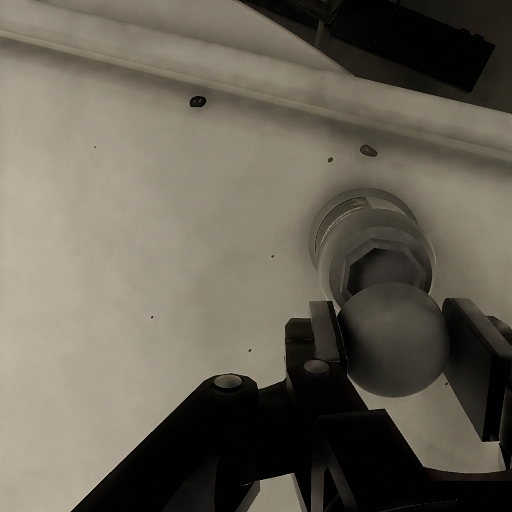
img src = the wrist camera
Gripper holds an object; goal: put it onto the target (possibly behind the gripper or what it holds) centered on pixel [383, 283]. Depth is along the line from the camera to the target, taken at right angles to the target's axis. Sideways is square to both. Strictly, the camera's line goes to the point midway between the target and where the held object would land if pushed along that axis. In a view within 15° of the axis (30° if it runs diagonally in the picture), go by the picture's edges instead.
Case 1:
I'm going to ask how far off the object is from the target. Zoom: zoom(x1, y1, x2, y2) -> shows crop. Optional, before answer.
zoom(212, 190, 512, 490)
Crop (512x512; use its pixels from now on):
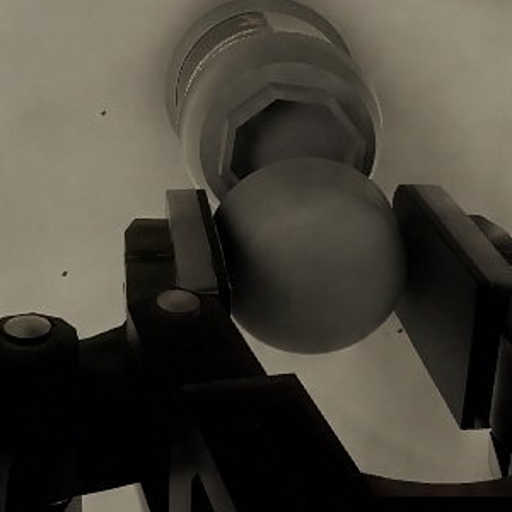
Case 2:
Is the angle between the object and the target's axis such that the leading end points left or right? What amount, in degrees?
left, 1°
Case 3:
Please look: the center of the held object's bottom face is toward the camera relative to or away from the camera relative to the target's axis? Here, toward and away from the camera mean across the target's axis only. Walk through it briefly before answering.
Leading end at [301, 246], target at [292, 160]
Gap along the axis ≈ 10.5 mm
Pushed straight on, it lands at [294, 226]
Its miss has a component of 62.2 px away from the camera
Scale that way ≈ 5.62 px/mm
Offset = 62.2 / 5.62 = 11.1 mm
Answer: away
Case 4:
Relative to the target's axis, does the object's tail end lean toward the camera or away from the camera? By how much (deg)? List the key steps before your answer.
Leading end at [301, 246]
10 mm back along its center line: [314, 275]
If it were straight, that would be at [310, 268]
The difference has a component of 8.6 px away from the camera
At about 6.22 px/mm, that's 8.6 / 6.22 = 1.4 mm
Its tail end leans asin(1.4 / 10) = 8° that way, so its leading end points toward the camera
Answer: away, 8°
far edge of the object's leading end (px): [334, 323]
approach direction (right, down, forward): [0.09, -0.20, 0.98]
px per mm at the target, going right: 6.0
